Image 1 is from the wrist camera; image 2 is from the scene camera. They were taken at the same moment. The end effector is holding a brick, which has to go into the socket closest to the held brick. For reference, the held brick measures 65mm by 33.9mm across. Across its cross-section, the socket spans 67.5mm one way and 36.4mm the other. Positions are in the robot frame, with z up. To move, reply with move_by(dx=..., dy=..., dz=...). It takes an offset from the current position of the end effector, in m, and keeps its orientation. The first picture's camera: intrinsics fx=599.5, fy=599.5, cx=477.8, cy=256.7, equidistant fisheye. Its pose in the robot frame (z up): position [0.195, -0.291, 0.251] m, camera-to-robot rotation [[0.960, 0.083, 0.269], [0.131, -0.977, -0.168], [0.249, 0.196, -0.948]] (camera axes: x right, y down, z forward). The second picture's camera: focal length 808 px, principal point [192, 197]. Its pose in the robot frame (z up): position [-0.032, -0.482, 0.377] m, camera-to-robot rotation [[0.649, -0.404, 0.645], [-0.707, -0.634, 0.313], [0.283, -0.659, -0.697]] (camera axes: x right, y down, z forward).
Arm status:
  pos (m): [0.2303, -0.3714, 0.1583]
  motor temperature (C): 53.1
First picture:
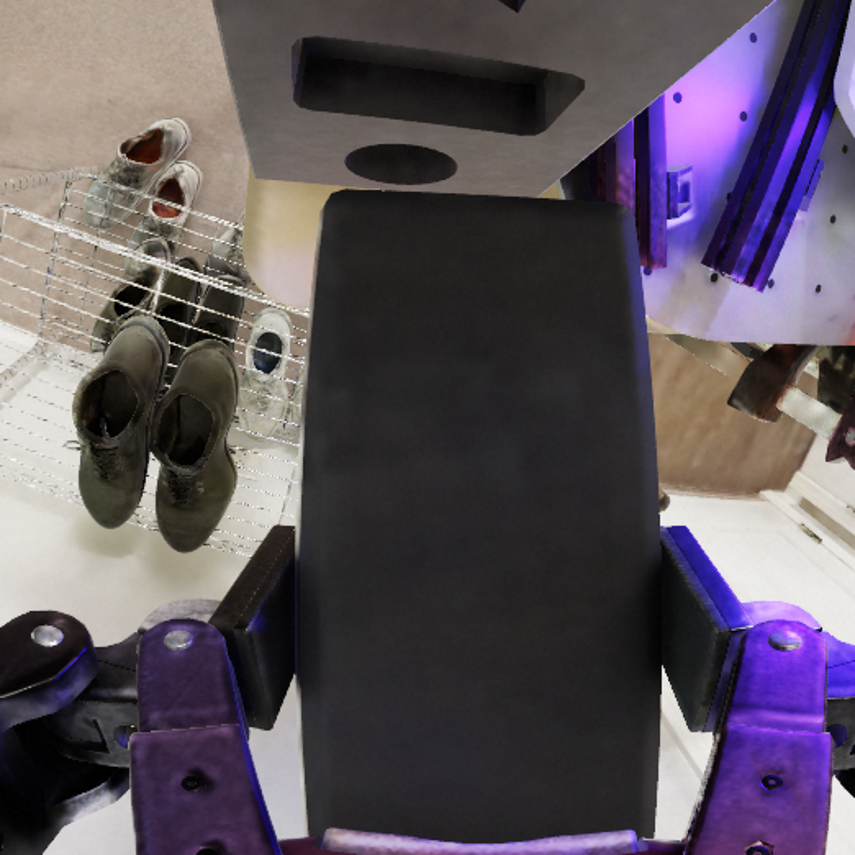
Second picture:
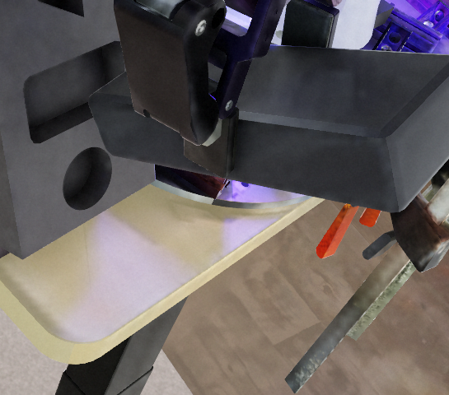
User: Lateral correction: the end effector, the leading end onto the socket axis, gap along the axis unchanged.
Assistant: move_by(dx=-0.0107, dy=-0.0011, dz=-0.0027)

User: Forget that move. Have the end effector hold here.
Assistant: move_by(dx=0.0000, dy=0.0000, dz=0.0000)
